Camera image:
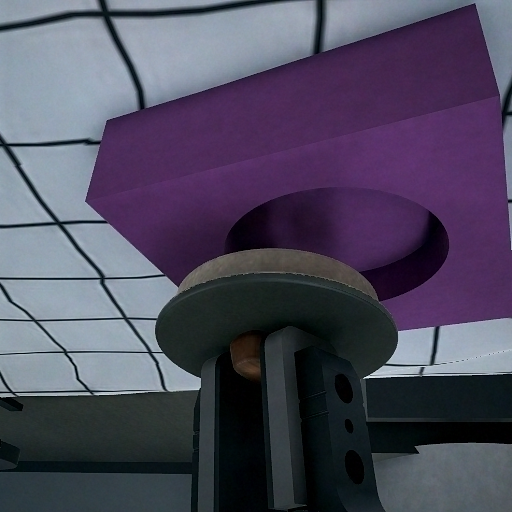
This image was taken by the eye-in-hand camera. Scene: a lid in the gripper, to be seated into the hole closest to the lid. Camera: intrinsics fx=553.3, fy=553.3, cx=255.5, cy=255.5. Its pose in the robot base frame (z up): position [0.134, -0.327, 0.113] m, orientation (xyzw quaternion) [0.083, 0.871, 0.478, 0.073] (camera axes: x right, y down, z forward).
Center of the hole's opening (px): (333, 257)
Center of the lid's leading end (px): (276, 306)
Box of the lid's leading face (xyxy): [176, 245, 378, 351]
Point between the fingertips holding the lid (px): (271, 380)
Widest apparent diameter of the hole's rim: 224 px
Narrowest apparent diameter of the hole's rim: 120 px
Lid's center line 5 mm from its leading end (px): (275, 323)
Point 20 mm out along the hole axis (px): (335, 322)
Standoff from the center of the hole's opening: 16.1 mm
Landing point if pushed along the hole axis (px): (277, 255)
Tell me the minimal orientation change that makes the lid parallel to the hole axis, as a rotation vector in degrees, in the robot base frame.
[-4, 1, 0]
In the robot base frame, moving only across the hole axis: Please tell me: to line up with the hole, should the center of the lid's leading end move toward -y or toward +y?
+y
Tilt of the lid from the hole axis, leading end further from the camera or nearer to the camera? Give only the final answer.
Further
